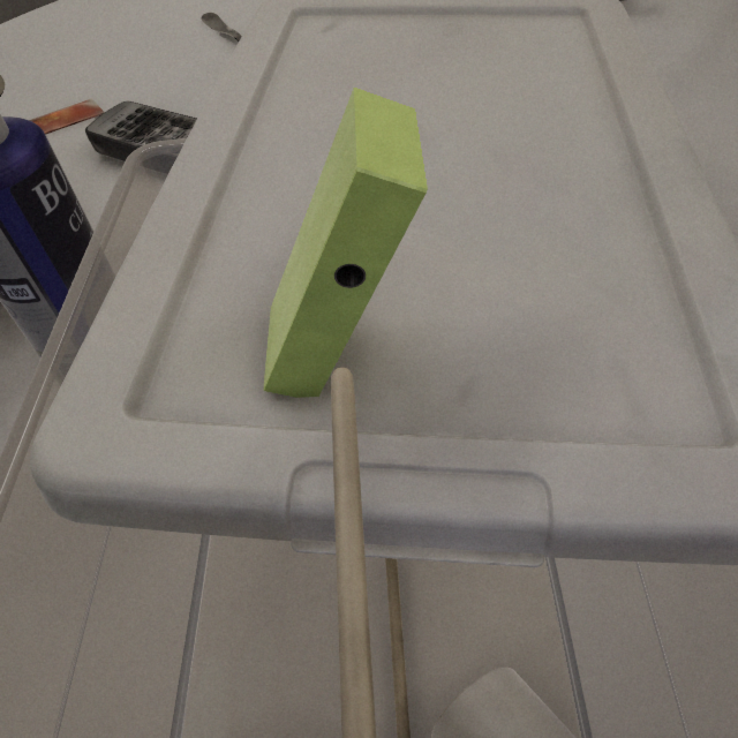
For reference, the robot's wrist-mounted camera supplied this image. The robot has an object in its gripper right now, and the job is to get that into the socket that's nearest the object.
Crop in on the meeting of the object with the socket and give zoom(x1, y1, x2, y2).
zoom(200, 180, 490, 470)
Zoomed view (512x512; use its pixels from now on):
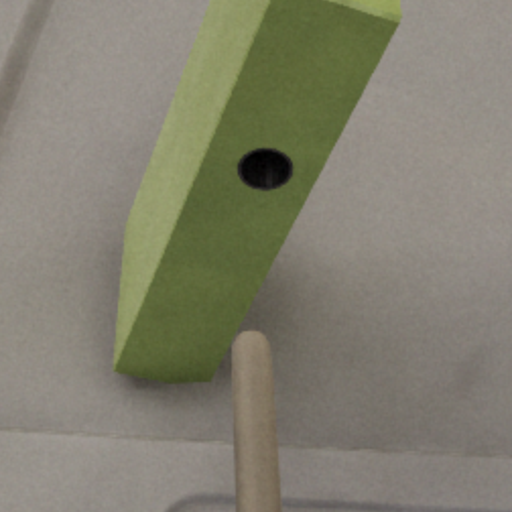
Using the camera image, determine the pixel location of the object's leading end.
(250, 339)
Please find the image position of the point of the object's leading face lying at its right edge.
(269, 338)
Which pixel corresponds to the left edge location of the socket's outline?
(240, 169)
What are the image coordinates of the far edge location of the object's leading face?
(251, 350)
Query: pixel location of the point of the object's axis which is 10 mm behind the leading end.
(254, 414)
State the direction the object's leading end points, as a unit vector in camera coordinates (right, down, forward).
[-0.06, -0.80, 0.60]
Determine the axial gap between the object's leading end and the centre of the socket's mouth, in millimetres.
28
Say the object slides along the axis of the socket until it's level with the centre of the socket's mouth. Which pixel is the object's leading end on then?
(249, 169)
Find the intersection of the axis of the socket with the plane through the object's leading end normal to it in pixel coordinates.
(269, 338)
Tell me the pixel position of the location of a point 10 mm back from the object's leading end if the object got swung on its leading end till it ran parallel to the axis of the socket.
(251, 411)
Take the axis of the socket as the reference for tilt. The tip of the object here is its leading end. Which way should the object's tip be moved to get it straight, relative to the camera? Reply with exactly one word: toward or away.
away
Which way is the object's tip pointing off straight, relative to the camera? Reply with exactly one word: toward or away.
toward
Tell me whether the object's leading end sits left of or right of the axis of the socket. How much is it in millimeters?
2 mm left
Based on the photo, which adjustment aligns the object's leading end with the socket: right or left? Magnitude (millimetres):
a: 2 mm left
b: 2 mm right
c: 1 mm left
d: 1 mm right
b
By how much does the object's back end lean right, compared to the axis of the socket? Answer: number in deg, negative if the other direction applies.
2
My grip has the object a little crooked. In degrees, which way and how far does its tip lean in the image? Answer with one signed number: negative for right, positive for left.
2°
